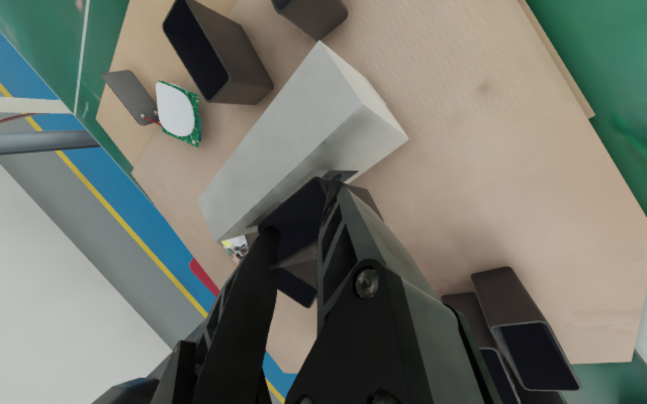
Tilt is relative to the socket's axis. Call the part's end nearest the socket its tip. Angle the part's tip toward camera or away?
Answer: toward
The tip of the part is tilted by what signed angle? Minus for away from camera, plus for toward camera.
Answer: -9.3°
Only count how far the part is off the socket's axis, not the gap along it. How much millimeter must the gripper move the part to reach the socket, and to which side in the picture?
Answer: 2.3 mm to the left
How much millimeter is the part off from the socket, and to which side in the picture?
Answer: 2.3 mm to the right
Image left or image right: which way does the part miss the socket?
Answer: Image right
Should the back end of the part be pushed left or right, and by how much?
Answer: Right, 6.7°
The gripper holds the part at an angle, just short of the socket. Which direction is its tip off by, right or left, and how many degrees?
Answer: Right, 6.7 degrees
